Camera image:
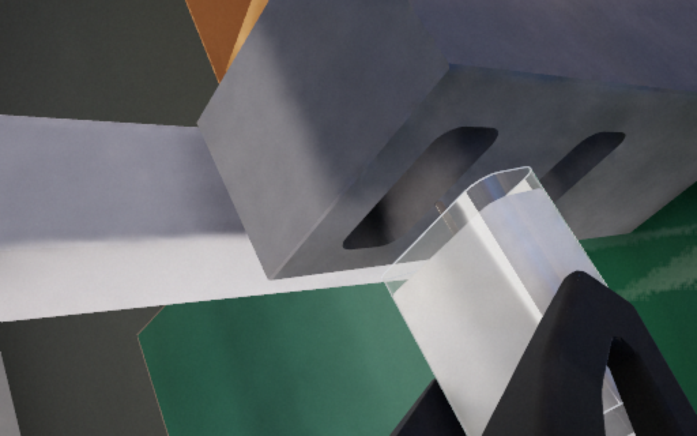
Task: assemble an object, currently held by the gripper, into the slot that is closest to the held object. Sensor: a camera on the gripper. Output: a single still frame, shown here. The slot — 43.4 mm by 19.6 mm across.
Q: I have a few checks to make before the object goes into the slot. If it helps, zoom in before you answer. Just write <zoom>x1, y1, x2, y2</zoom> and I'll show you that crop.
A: <zoom>250, 20, 600, 370</zoom>
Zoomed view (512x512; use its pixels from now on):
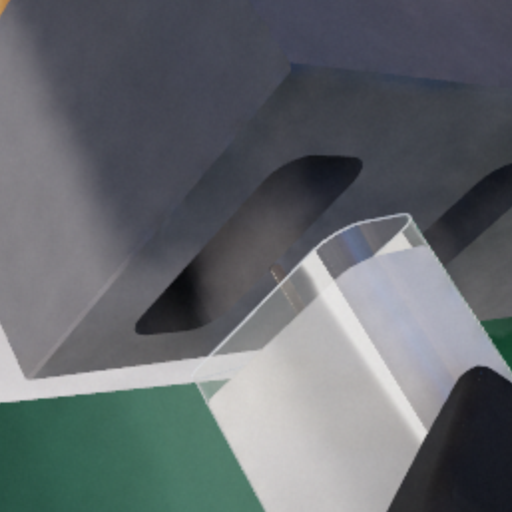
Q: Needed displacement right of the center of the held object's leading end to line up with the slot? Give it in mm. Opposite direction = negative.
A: -2.7
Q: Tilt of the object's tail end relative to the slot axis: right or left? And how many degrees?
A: 0 degrees
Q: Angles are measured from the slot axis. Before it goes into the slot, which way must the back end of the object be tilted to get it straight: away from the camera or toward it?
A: The back end must be tilted 4° toward the camera.
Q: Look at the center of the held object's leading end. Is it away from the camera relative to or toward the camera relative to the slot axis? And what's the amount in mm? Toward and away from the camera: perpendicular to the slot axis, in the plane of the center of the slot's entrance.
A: toward, 1.2 mm
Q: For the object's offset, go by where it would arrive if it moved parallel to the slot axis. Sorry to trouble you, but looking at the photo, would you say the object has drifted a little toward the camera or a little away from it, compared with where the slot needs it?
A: toward
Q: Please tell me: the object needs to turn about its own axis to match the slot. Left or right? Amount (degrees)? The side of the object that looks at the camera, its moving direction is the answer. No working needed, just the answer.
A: right, 7 degrees
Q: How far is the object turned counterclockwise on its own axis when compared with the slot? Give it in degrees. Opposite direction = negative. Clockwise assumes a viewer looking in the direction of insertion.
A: 7
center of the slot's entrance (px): [244, 251]
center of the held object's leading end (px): [274, 266]
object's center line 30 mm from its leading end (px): [380, 445]
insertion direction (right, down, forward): [-0.42, -0.81, 0.41]
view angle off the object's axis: 72 degrees
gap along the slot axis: 5.0 mm
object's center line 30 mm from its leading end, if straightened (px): [378, 443]
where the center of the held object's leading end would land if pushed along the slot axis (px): [258, 239]
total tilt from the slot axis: 4 degrees
